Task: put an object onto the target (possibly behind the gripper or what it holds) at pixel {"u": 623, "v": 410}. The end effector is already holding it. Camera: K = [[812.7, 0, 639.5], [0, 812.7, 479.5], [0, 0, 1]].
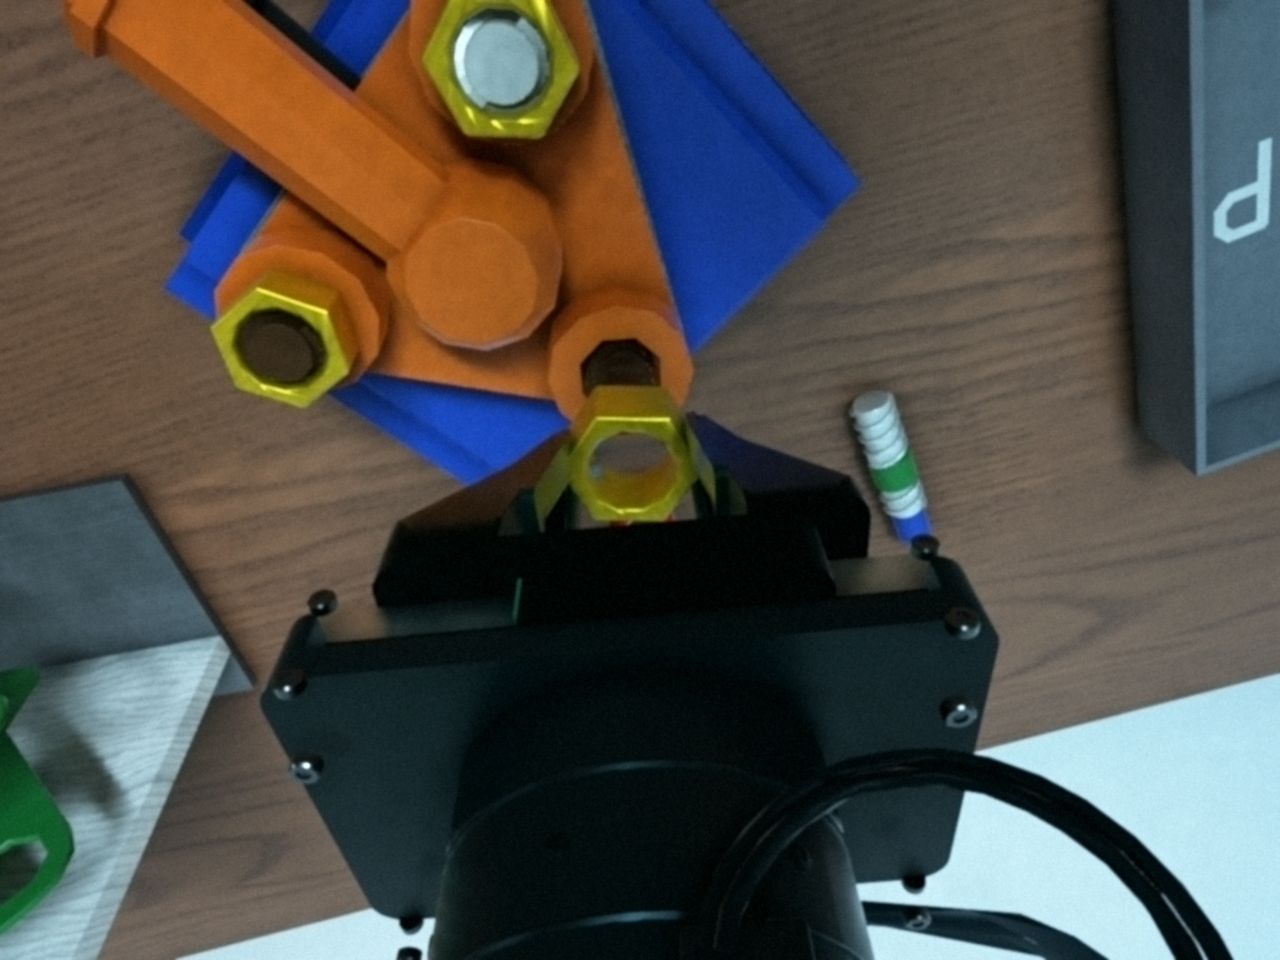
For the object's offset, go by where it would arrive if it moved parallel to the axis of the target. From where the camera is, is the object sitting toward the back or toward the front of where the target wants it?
front
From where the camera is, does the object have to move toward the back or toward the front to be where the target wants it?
back
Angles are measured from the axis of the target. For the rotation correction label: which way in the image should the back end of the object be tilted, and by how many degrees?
Right, 3.7°
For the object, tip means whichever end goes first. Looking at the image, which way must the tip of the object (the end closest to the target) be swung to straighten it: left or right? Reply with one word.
left
